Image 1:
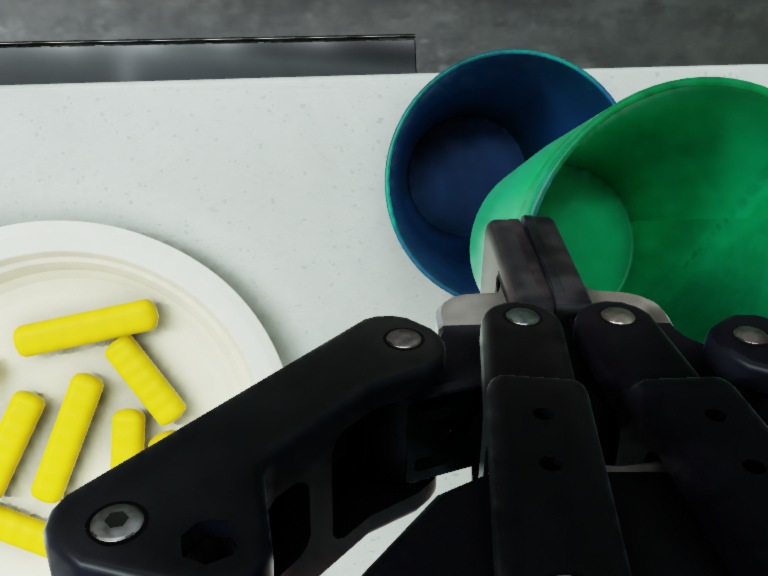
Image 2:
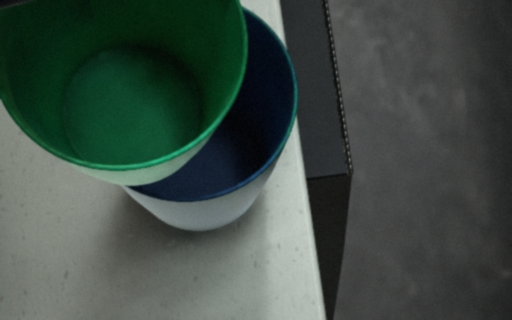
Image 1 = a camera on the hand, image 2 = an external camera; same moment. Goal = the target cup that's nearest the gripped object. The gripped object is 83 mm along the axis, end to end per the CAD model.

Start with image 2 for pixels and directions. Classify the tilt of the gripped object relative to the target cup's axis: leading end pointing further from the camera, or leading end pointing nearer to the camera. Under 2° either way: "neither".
Further
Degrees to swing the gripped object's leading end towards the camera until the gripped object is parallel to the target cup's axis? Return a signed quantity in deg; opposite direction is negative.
6
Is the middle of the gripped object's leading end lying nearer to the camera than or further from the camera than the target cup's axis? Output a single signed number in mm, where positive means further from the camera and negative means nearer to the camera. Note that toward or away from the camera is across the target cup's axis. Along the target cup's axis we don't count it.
-7.3
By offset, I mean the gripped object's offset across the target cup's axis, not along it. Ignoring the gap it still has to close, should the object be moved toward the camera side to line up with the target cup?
No
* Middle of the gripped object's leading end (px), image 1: (553,247)
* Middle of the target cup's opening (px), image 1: (513,181)
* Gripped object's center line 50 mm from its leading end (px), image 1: (630,262)
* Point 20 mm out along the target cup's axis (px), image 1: (529,183)
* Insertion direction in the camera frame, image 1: [-0.08, -0.15, 0.99]
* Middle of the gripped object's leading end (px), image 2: (132,113)
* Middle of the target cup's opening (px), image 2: (186,95)
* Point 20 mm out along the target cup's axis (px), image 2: (183,74)
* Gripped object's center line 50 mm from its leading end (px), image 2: (124,74)
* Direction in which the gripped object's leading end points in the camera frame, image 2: [-0.01, 0.23, 0.97]
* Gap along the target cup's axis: 12.1 mm
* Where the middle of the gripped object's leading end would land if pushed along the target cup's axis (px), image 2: (135,125)
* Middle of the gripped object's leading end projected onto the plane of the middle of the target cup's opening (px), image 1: (542,243)
